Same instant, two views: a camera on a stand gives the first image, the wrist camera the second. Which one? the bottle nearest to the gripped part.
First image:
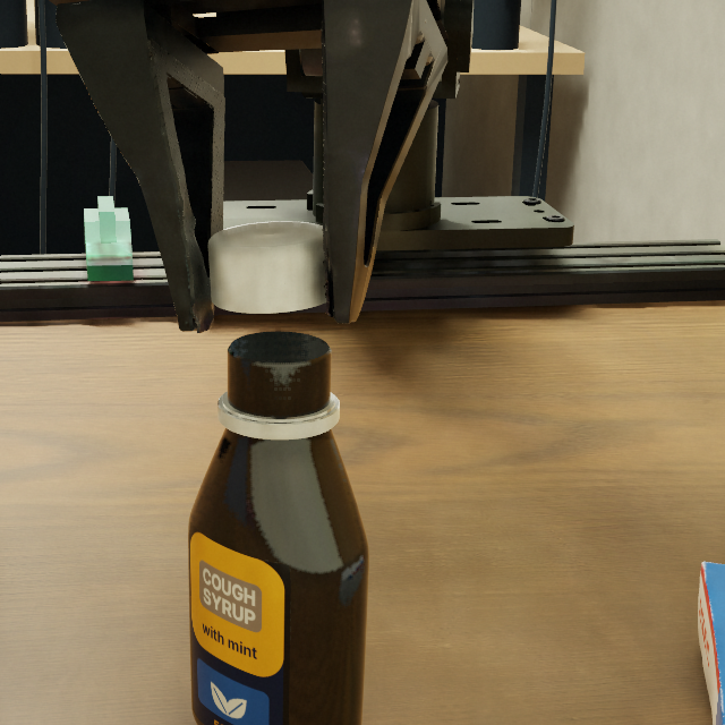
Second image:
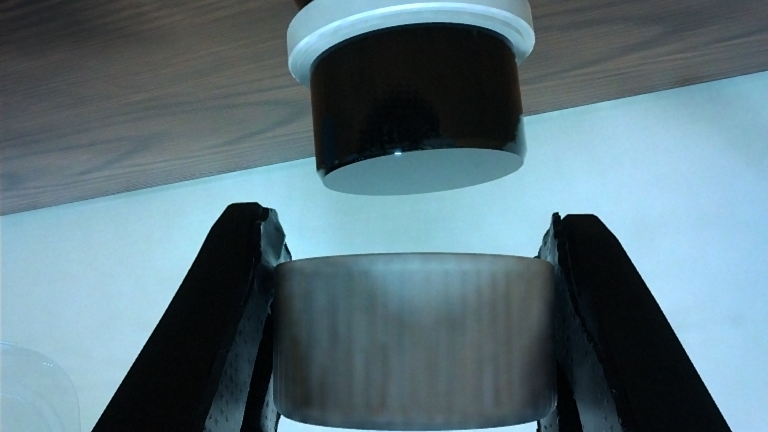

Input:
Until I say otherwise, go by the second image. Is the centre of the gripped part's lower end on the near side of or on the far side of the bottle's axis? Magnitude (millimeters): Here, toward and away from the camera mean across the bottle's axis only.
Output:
Near side, 4 mm
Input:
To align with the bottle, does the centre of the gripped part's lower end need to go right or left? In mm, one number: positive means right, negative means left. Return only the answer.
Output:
2
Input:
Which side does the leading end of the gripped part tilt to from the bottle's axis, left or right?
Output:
Right
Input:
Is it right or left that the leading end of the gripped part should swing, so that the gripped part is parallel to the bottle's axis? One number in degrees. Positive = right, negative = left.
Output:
-5
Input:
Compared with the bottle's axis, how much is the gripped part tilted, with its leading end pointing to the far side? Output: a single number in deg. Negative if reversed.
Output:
1
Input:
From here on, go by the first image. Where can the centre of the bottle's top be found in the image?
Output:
(279, 346)
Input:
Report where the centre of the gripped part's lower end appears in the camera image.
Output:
(274, 296)
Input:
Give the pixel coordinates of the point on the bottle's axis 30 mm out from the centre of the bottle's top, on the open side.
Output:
(281, 225)
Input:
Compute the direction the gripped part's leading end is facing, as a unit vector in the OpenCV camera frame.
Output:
[0.05, 0.95, 0.31]
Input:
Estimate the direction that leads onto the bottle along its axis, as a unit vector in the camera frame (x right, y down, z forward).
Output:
[-0.03, 0.94, 0.33]
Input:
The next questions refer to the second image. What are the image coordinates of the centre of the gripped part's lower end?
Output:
(412, 267)
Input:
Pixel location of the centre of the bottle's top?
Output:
(422, 175)
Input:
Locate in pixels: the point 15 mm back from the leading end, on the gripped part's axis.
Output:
(414, 407)
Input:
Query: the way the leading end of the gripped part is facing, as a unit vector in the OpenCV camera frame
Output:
[-0.01, -0.99, 0.17]
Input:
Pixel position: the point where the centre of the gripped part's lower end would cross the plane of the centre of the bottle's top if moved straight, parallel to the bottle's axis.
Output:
(403, 168)
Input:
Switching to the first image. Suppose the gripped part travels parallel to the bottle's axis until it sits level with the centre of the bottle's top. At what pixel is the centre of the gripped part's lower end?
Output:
(273, 340)
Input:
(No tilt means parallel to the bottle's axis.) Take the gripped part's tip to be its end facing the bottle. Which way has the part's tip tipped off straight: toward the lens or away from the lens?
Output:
Toward the lens, by 2°.
